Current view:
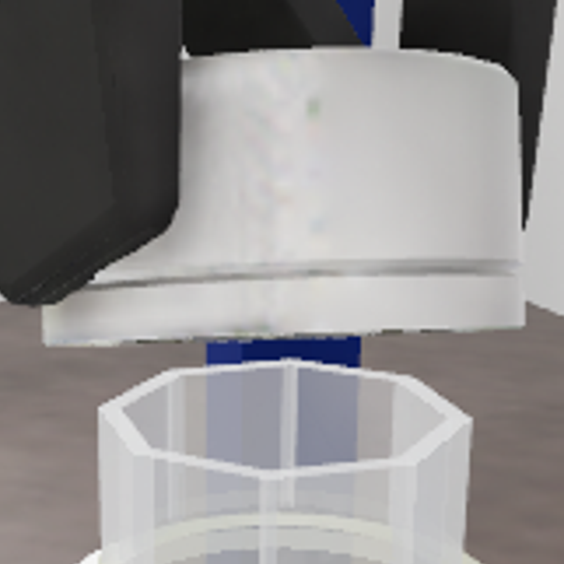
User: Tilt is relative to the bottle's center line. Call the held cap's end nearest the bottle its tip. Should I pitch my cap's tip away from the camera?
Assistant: Yes.
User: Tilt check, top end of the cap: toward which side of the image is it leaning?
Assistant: Left
